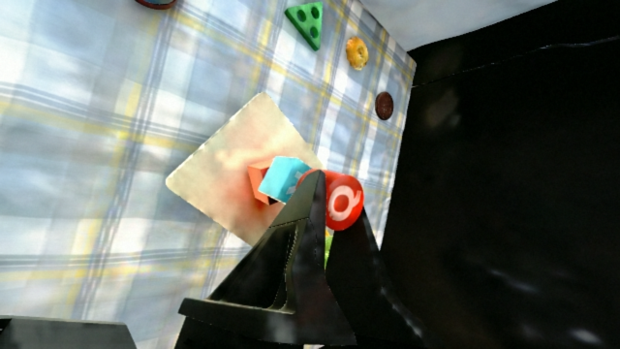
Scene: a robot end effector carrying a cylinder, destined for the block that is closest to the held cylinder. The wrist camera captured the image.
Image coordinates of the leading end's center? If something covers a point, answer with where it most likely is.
[314, 191]

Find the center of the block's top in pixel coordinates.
[303, 187]

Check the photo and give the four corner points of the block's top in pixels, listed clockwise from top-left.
[296, 157], [326, 177], [308, 215], [275, 198]

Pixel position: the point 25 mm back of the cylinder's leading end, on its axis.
[340, 201]

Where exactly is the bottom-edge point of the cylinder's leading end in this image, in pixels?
[307, 214]

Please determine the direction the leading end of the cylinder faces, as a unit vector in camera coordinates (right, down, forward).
[-0.55, -0.16, 0.82]

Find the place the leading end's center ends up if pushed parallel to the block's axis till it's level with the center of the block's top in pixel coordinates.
[307, 189]

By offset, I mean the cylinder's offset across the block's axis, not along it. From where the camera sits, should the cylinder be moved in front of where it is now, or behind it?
in front

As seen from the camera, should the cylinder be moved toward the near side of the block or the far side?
near

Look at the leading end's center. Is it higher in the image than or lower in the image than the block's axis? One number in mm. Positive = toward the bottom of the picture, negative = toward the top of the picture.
0.6
